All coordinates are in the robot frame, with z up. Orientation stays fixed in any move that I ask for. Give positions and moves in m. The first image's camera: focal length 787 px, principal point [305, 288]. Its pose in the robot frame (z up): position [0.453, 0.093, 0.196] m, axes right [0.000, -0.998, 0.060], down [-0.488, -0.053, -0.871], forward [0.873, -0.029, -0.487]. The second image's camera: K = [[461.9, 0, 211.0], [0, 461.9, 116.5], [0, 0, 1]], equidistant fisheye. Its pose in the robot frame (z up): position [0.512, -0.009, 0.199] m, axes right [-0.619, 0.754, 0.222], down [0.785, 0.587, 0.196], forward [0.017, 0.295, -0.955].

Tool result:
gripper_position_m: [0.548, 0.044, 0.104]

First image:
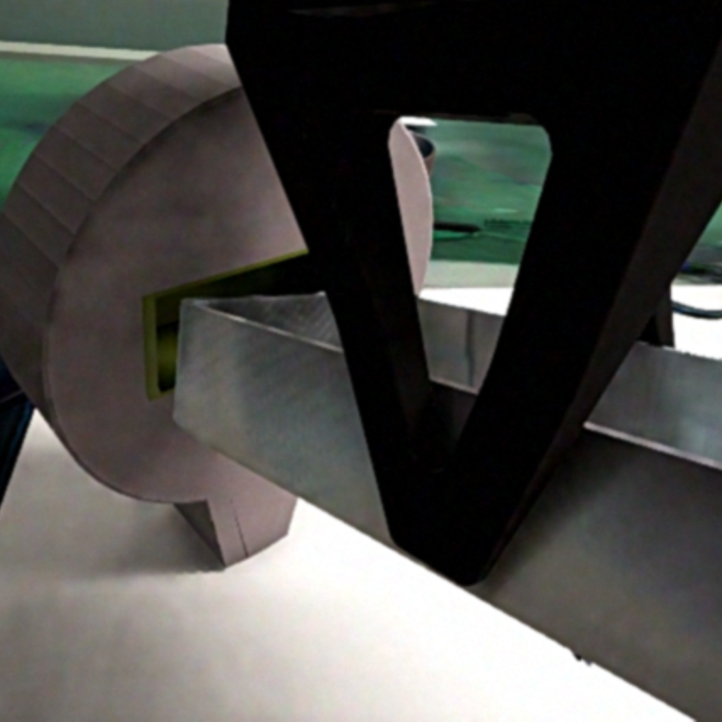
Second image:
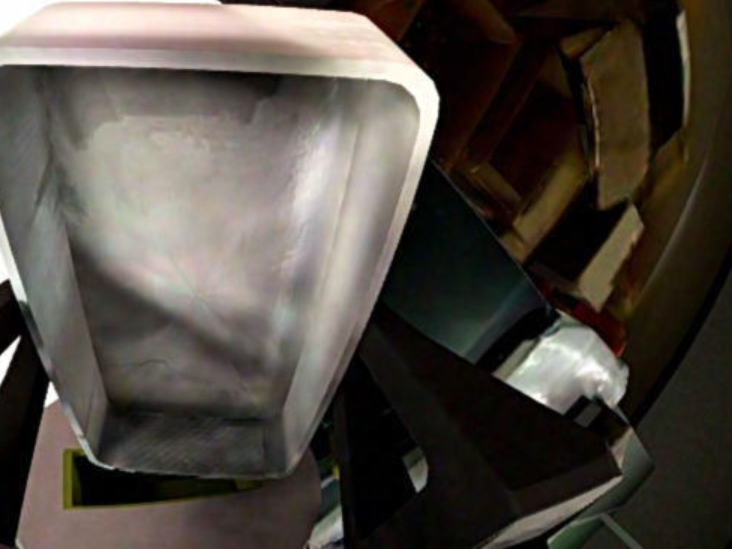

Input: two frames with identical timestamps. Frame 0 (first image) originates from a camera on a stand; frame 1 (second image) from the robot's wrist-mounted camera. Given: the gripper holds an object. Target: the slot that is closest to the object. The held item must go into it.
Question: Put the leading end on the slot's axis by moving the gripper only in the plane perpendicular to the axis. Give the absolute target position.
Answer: [0.555, 0.035, 0.099]
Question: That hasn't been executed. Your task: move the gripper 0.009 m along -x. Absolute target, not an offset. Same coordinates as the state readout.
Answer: [0.539, 0.044, 0.104]
